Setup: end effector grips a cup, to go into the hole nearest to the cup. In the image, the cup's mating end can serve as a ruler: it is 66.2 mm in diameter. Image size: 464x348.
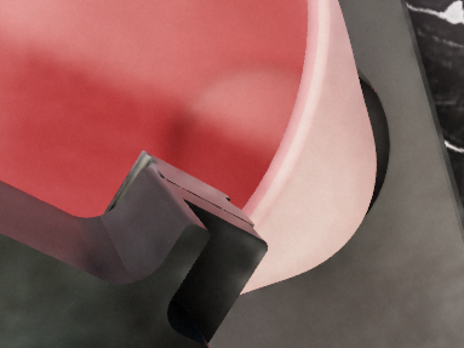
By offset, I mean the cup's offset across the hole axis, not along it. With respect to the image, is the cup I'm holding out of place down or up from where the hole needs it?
down

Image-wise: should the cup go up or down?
Up

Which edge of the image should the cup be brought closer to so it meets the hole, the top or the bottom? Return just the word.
top

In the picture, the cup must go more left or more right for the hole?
More left
